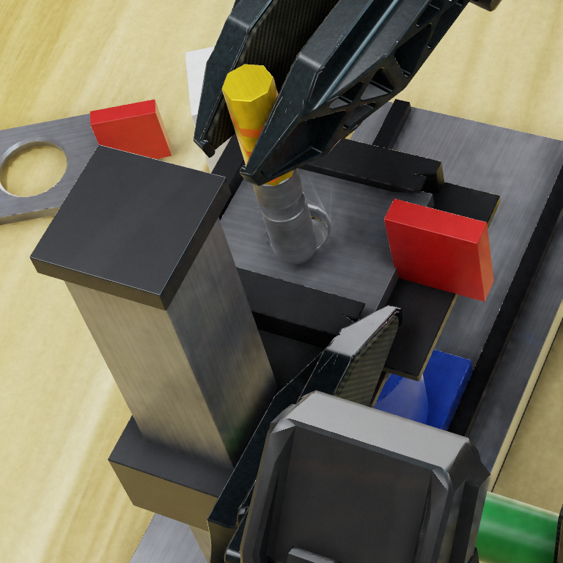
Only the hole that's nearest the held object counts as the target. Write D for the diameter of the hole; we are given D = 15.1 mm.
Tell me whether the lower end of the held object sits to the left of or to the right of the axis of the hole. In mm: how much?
2.1 mm left
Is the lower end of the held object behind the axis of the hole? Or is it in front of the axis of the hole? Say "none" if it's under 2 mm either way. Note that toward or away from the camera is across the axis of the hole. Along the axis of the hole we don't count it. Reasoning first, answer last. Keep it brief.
Lower end at [296, 249], hole at [298, 229]
Gap along the axis ≈ 1.7 mm
Pushed straight in, it lands at [297, 253]
Its miss has a component of 22.4 px toward the viewer
Scale that way ≈ 2.98 px/mm
Offset = 22.4 / 2.98 = 7.5 mm
So: In front
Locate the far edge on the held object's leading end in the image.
[292, 233]
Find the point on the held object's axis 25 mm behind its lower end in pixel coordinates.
[279, 191]
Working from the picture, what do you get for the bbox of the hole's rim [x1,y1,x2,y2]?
[269, 205, 328, 253]
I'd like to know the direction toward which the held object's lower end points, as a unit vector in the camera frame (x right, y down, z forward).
[0.18, 0.57, 0.80]
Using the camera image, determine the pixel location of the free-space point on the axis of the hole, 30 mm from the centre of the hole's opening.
[279, 159]
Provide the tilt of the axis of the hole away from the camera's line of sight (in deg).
38
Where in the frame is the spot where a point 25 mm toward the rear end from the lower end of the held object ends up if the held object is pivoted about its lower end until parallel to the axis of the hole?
[280, 192]
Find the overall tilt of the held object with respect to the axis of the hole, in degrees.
1
